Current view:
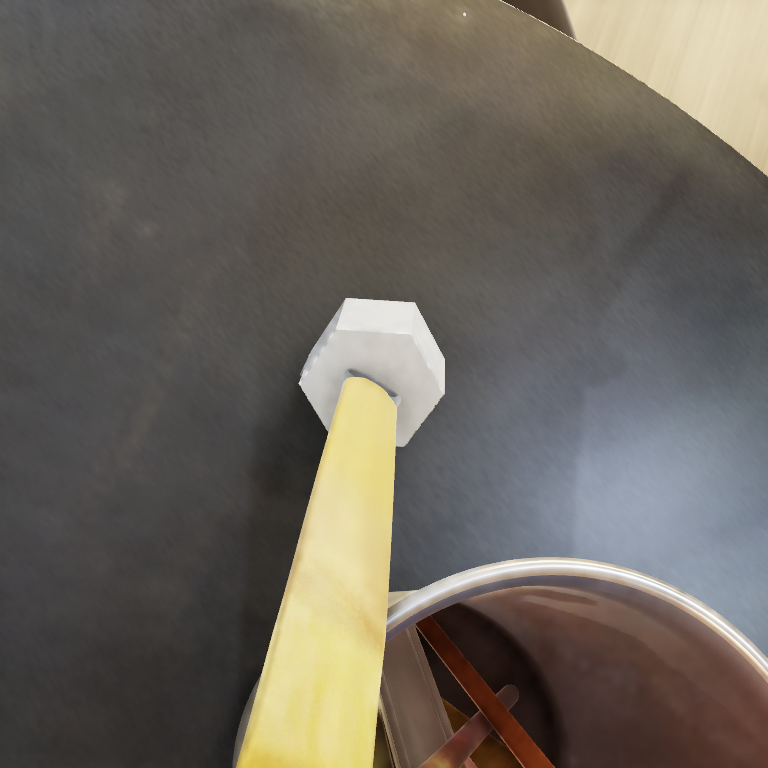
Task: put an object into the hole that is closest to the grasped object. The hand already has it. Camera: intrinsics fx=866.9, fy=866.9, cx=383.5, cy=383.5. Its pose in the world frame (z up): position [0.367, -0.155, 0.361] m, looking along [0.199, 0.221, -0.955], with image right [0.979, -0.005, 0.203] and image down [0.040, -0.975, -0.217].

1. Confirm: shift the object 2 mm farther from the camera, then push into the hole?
Not yet. Tilt the object's rear end 3 degrees farther from the camera, pivoting on its leading end. Then make that move, and slide it straight in.
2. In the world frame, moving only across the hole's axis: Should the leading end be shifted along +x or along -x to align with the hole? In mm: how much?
0 mm
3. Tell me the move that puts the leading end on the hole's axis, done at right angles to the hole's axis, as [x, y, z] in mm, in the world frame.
[0.0, -1.4, -1.1]
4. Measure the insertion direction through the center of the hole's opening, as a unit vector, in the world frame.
[0.23, 0.61, -0.76]
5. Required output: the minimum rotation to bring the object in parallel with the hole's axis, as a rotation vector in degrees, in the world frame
[3, 0, 1]
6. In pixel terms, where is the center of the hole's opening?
[371, 389]
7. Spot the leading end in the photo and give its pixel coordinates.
[370, 390]
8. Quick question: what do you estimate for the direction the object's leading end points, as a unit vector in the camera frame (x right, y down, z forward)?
[0.06, -0.37, 0.93]
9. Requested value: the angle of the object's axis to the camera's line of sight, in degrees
23
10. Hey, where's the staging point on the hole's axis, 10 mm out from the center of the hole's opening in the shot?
[368, 402]
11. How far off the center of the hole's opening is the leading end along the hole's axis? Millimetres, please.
4 mm
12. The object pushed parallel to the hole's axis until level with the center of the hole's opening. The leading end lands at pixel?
[371, 385]
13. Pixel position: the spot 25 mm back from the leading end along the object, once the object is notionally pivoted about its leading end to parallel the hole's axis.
[364, 425]
